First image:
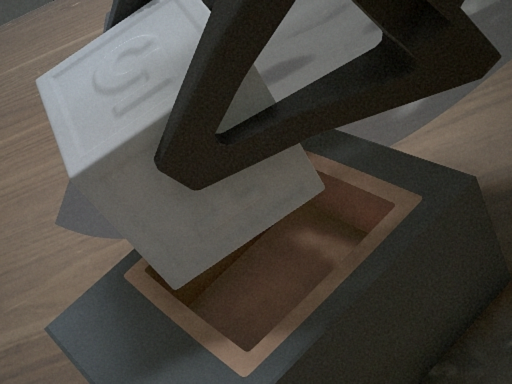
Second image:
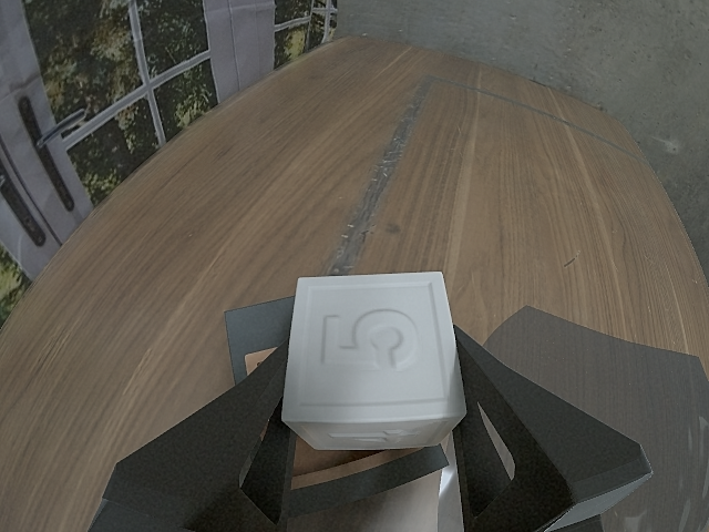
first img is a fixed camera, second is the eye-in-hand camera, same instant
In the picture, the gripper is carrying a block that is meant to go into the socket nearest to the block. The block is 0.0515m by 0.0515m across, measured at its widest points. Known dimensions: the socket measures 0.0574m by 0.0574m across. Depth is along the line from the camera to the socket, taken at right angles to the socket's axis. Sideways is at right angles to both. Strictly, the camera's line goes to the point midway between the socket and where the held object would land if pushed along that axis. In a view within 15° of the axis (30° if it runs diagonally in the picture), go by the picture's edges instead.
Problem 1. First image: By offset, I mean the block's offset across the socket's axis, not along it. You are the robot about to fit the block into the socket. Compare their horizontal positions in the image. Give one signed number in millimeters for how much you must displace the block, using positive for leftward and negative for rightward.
-3 mm
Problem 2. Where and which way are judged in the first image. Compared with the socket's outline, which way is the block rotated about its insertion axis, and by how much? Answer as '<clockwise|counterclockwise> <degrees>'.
clockwise 18
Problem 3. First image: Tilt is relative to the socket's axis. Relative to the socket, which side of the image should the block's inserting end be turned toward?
Left
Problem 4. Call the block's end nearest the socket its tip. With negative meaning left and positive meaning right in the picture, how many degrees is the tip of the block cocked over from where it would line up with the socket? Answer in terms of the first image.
3°
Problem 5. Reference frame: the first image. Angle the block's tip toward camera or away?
toward
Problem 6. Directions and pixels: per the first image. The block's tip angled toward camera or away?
away
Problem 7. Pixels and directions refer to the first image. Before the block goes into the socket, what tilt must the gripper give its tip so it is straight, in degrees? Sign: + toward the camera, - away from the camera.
+8°
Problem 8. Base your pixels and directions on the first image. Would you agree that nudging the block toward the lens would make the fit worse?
No
